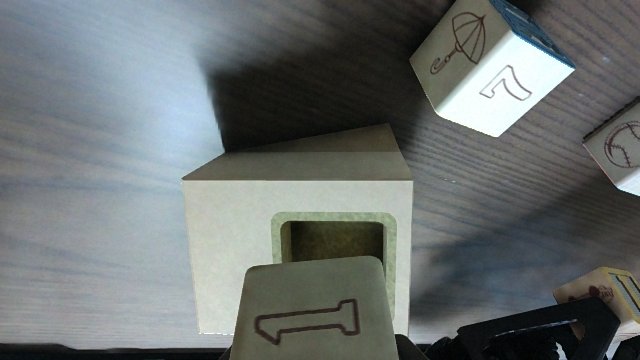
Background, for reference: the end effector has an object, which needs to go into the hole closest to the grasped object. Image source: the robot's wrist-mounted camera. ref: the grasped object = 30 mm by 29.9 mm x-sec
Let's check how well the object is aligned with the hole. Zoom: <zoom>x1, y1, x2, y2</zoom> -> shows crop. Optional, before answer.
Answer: <zoom>210, 70, 500, 360</zoom>
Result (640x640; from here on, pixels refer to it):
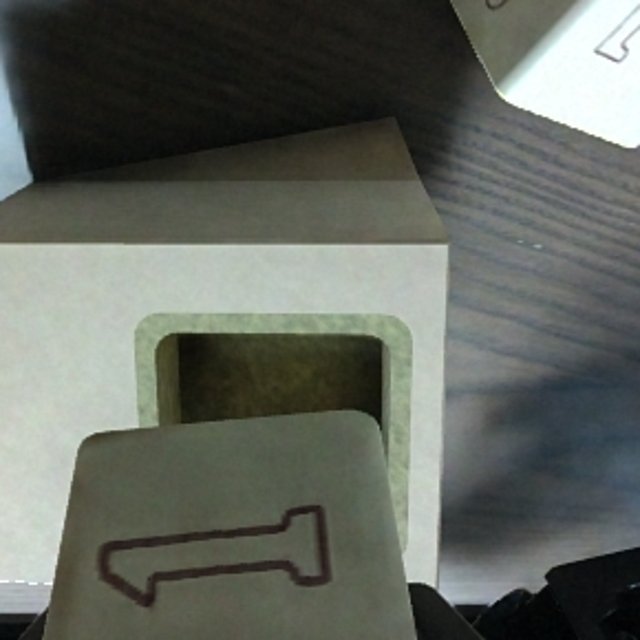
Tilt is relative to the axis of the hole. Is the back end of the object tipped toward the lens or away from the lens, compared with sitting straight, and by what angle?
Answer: Away from the lens, 20.1°
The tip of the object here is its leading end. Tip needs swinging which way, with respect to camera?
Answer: Away from the camera.
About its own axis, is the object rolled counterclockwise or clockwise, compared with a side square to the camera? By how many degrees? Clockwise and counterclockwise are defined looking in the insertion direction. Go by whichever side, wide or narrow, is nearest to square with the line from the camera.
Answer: 6.4 degrees counterclockwise
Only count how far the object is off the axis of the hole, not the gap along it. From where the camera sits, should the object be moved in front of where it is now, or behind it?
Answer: behind
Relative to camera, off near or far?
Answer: Near
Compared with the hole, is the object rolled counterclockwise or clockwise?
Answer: counterclockwise
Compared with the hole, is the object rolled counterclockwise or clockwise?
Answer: counterclockwise
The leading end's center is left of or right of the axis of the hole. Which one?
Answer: left
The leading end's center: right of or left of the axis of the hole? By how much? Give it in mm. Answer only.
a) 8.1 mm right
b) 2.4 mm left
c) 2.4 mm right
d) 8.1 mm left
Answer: b
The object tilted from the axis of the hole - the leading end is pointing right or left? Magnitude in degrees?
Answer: 8.1 degrees left
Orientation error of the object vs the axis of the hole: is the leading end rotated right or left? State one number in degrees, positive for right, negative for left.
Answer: -8.1
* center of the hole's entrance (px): x=272, y=442
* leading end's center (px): x=241, y=516
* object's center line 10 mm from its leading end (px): x=242, y=601
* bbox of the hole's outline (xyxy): [153, 331, 391, 548]
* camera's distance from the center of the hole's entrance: 13.0 cm
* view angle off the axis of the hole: 27.3 degrees
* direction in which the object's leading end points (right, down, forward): [-0.01, -0.58, 0.81]
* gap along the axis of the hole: 30.2 mm
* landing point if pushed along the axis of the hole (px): x=262, y=397
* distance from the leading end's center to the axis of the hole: 6.8 mm
